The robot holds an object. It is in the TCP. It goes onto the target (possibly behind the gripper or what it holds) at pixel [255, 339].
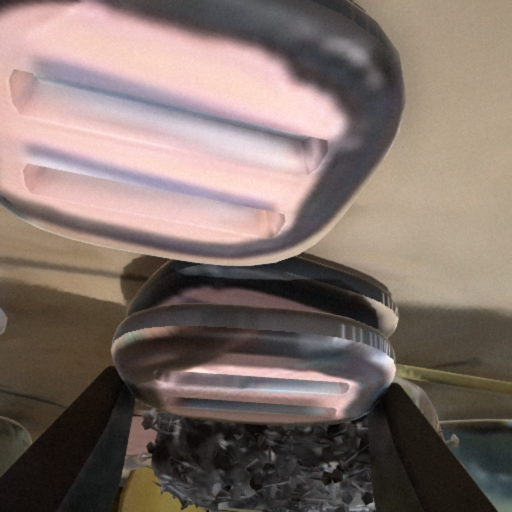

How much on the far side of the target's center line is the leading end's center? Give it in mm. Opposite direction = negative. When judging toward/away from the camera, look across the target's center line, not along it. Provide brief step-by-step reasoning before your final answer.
Leading end at [253, 356], target at [255, 339]
Gap along the axis ≈ 4.9 mm
Pushed straight on, it lands at [255, 330]
Its miss has a component of 8.9 px towards the camera
Scale that way ≈ 1.98 px/mm
Offset = 8.9 / 1.98 = 4.5 mm
Answer: -4.5

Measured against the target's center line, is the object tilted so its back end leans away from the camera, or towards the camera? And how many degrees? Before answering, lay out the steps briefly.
If it were straight, the object would be seen about 71° from end-on
It's seen about 70° from end-on
Its back end leans 71 - 70 = 1° towards the camera, so its leading end points away from the camera
Answer: towards, 1°

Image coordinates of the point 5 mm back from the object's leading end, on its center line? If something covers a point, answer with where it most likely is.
[251, 384]

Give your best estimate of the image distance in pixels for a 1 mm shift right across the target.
5.4

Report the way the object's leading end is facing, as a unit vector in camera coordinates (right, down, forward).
[0.07, -0.86, 0.50]

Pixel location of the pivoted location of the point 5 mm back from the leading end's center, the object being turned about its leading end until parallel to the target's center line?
[252, 385]

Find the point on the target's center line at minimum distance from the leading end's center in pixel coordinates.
[253, 364]
